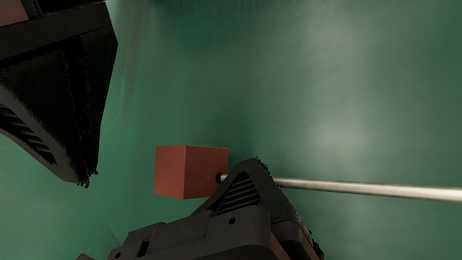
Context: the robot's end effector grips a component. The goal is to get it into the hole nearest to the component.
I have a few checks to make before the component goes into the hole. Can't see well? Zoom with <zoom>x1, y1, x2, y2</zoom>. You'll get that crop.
<zoom>170, 130, 270, 230</zoom>
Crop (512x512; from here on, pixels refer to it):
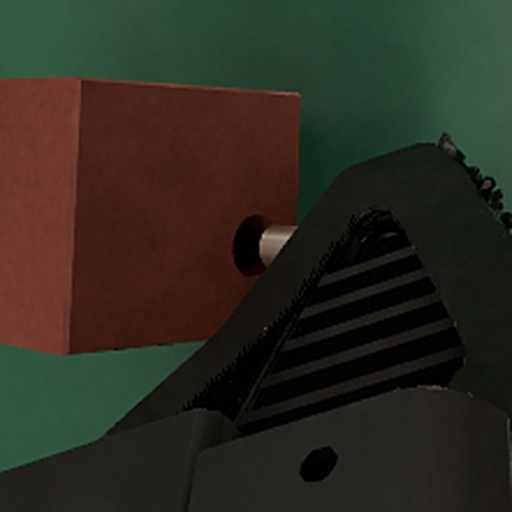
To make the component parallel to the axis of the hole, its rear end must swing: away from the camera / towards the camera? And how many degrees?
towards, 1 degree
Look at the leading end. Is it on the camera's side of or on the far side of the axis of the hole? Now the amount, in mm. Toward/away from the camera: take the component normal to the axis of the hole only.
camera's side, 1.7 mm
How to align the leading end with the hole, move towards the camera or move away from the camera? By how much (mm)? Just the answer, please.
away, 1.7 mm
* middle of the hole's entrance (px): (256, 246)
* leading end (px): (271, 246)
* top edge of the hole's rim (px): (259, 214)
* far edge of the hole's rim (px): (278, 248)
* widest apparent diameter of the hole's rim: 65 px
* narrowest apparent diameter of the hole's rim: 46 px
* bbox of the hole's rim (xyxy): [232, 214, 278, 278]
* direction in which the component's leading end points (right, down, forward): [-0.73, 0.07, 0.68]
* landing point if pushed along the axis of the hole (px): (247, 244)
